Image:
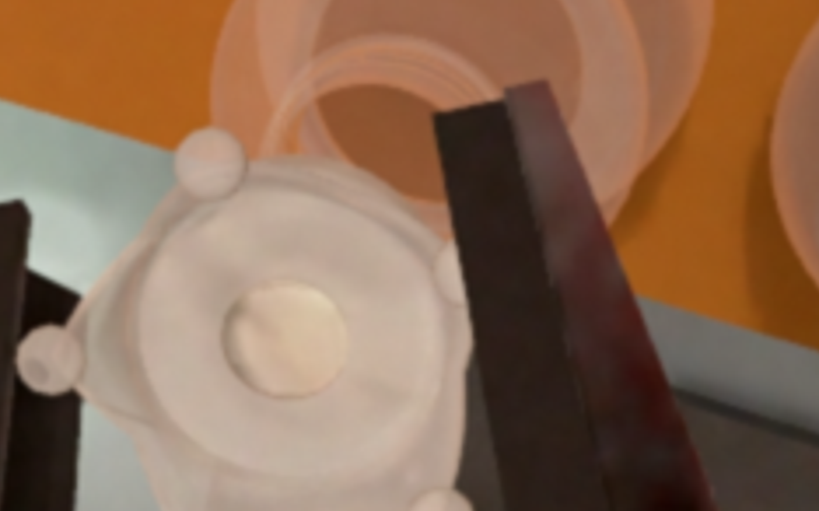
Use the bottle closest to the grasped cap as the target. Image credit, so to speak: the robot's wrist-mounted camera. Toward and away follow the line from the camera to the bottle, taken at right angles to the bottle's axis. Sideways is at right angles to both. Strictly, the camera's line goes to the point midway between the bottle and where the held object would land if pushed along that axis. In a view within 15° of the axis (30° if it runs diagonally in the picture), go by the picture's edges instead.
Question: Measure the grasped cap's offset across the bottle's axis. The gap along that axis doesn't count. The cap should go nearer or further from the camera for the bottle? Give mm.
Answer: Nearer, 5 mm.

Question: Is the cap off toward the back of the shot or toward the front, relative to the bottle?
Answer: Toward the back

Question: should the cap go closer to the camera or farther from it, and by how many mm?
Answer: closer to the camera, 5 mm

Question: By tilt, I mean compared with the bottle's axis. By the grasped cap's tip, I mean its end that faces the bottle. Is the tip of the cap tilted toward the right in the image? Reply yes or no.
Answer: no

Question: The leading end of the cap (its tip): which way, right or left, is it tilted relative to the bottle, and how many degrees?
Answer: Left, 3.9°

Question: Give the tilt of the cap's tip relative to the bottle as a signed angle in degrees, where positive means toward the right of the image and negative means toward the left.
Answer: -3.9°

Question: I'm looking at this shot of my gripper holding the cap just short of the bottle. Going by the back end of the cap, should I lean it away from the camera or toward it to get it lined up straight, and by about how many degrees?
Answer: Away from the camera, 13.6°
